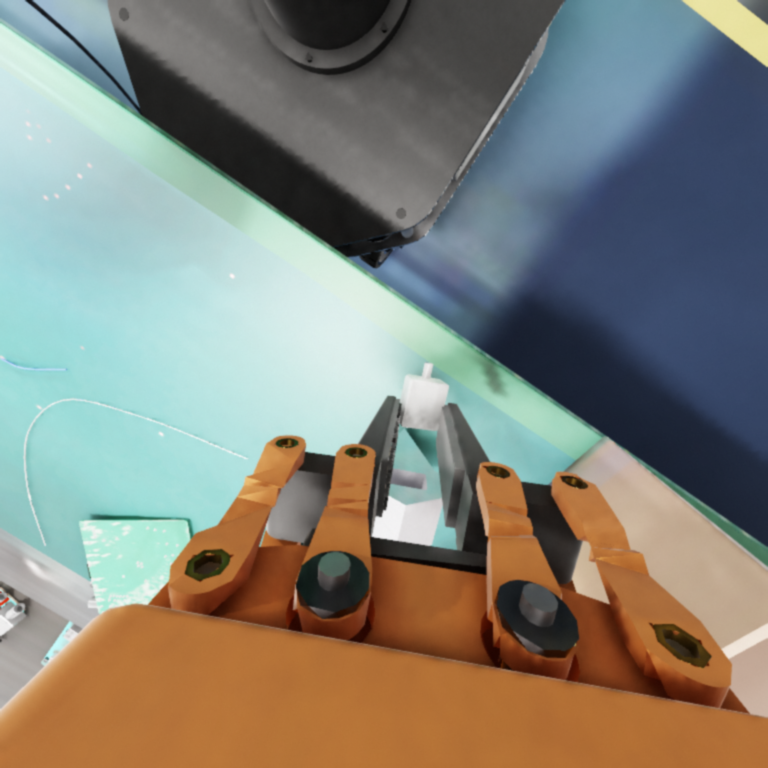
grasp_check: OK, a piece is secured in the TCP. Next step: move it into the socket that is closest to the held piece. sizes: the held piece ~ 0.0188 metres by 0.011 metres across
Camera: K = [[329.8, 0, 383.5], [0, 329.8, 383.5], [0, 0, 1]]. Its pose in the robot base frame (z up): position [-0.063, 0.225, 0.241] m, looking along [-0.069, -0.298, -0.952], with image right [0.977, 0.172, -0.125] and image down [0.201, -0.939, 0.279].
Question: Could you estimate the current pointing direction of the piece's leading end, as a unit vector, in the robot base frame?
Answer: [-0.01, -1.00, 0.09]
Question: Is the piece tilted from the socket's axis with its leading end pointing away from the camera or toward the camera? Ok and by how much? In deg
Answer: Toward, 4.9°
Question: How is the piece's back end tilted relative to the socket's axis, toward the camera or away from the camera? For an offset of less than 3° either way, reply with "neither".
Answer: Away
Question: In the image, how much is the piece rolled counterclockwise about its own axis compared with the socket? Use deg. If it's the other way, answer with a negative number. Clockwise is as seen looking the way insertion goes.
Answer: +12.7
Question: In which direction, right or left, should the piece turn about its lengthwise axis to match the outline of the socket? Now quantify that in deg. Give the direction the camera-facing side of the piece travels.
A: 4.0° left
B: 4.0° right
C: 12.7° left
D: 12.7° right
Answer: C
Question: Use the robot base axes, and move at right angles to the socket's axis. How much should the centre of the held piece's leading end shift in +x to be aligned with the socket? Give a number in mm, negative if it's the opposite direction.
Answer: 0
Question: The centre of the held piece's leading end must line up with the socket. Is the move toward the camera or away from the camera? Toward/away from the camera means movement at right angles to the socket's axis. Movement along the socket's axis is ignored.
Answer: Toward
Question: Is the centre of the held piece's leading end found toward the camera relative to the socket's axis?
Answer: No
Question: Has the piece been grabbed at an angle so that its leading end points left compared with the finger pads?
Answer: Yes
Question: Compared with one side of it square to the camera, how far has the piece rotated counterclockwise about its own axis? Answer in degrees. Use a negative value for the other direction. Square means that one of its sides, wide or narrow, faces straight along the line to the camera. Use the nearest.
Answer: +20.4
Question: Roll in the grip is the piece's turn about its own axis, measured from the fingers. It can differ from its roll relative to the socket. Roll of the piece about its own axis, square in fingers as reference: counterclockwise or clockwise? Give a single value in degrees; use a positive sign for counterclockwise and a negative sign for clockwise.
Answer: +16.4
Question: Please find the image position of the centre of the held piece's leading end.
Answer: [416, 425]
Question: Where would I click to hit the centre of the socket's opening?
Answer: [405, 478]
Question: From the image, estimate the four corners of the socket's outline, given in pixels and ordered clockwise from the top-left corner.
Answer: [384, 466], [425, 474], [427, 490], [382, 482]
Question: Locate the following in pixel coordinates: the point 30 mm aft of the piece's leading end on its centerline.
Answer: [430, 364]
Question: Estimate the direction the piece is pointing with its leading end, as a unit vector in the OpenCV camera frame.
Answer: [-0.20, 0.96, 0.22]
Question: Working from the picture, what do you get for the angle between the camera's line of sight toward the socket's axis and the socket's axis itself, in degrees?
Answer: 57.8°
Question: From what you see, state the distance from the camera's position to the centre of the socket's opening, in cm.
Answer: 17.0 cm
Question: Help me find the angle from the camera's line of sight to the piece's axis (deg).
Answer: 71.8°
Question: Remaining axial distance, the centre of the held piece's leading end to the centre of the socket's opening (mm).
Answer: 28 mm
